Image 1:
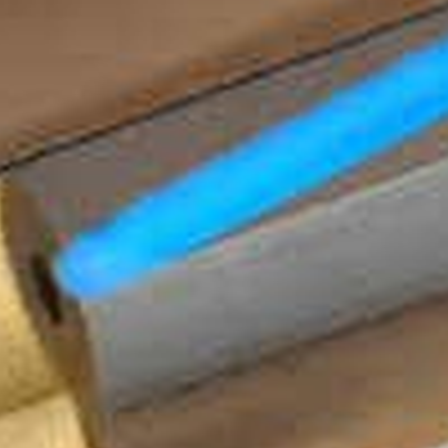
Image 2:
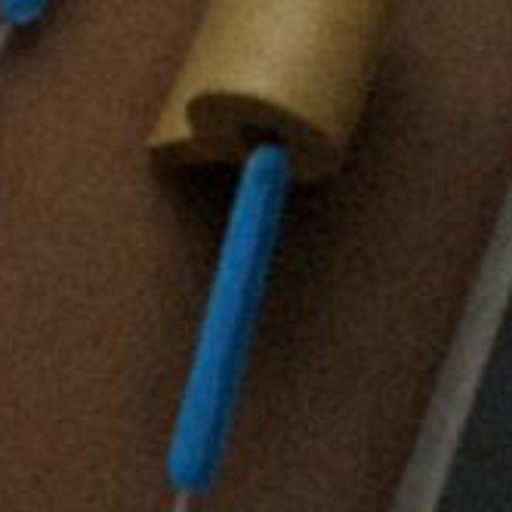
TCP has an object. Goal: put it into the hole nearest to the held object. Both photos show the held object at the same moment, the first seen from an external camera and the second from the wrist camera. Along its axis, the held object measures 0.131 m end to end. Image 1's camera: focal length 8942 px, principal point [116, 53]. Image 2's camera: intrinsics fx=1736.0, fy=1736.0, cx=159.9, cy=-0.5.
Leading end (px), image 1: [57, 280]
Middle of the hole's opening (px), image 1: [46, 288]
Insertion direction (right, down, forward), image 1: [-0.92, 0.34, 0.21]
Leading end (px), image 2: [272, 150]
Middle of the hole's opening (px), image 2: [261, 139]
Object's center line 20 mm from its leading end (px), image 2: [237, 289]
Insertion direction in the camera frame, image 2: [0.37, -0.80, 0.48]
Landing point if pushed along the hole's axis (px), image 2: [274, 145]
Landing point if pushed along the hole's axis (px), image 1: [50, 283]
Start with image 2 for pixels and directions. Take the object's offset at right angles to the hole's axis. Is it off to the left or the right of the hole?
right
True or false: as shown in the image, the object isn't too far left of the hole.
True
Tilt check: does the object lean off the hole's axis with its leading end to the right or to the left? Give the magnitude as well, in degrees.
7° left
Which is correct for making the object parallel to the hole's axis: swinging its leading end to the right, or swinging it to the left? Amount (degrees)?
7° right
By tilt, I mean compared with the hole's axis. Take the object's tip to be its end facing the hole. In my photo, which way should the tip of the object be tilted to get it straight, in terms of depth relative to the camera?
Toward the camera
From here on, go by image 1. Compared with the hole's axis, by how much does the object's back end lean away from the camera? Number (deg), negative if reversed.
+4
